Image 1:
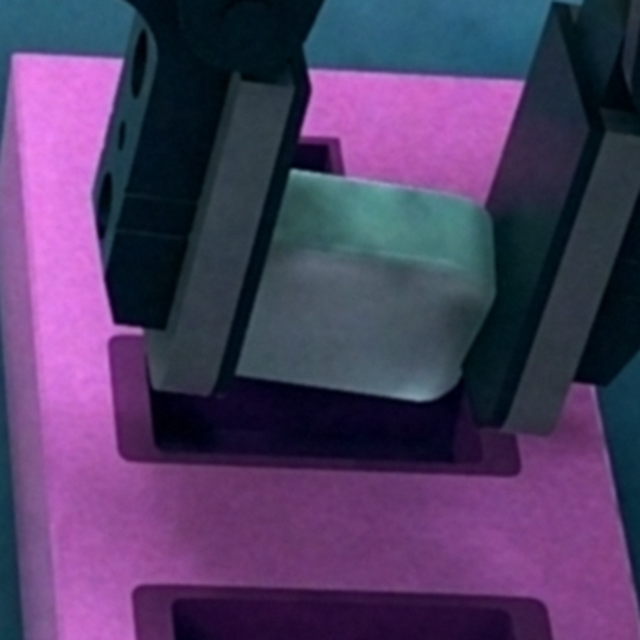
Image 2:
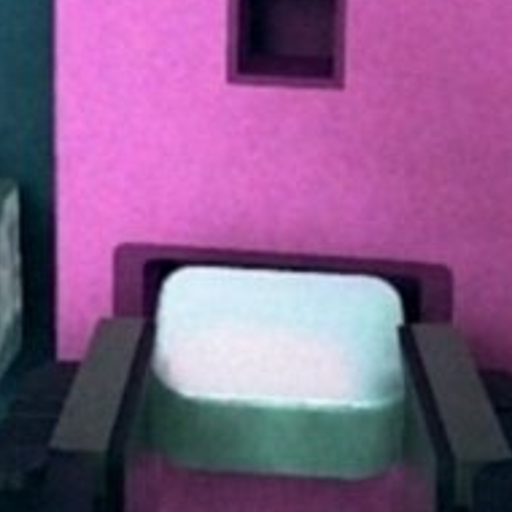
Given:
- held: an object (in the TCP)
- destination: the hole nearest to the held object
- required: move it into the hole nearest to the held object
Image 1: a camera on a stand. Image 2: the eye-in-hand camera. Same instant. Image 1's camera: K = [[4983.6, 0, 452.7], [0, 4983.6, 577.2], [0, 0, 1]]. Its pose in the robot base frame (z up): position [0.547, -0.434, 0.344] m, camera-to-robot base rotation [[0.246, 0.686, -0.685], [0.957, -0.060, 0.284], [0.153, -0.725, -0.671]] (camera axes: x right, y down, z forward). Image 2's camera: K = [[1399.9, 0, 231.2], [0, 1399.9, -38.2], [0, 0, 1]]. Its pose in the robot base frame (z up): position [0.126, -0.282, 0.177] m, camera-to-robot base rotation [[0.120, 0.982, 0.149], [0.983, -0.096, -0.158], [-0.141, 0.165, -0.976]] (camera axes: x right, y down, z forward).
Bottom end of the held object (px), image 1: (317, 348)
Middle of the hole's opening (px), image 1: (313, 404)
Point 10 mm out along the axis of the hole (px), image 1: (327, 328)
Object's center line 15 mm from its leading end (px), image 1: (355, 256)
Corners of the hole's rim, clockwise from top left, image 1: (143, 346), (467, 360), (485, 464), (154, 451)
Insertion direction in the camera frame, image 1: [-0.15, 0.73, 0.67]
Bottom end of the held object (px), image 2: (279, 306)
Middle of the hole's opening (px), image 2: (279, 329)
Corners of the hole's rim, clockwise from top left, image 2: (143, 256), (422, 276), (416, 402), (142, 380)
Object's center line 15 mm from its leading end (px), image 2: (277, 393)
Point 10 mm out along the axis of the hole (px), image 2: (269, 367)
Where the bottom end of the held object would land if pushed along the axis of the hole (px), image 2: (282, 294)
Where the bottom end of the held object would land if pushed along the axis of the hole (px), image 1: (312, 375)

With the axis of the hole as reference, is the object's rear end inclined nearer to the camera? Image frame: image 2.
No

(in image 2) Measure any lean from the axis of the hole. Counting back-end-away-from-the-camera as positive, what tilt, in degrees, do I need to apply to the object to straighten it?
-11 degrees

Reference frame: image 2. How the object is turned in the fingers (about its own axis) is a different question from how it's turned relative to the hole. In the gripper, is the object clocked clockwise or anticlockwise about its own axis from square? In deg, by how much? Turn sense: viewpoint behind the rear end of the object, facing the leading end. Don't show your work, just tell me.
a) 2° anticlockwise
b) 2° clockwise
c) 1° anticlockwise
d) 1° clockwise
b

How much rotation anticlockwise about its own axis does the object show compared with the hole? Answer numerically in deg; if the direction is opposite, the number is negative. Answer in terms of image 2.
-2

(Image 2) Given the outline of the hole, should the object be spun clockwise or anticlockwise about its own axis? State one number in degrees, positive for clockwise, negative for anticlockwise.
-2

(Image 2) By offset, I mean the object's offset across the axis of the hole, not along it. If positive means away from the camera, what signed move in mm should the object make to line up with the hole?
+4.4 mm

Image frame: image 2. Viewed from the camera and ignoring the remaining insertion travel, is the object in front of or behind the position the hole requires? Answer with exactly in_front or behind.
in_front

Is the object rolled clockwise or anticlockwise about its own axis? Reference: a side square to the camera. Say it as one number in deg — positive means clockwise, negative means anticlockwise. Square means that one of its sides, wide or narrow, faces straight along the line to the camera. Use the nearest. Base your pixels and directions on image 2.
1

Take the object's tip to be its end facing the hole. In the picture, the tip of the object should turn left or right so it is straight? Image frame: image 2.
right

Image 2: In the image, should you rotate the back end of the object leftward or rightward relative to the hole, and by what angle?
Leftward, 8°

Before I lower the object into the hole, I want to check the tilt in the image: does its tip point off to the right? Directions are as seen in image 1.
No

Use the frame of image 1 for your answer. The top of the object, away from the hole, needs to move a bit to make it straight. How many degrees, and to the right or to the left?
8° to the left
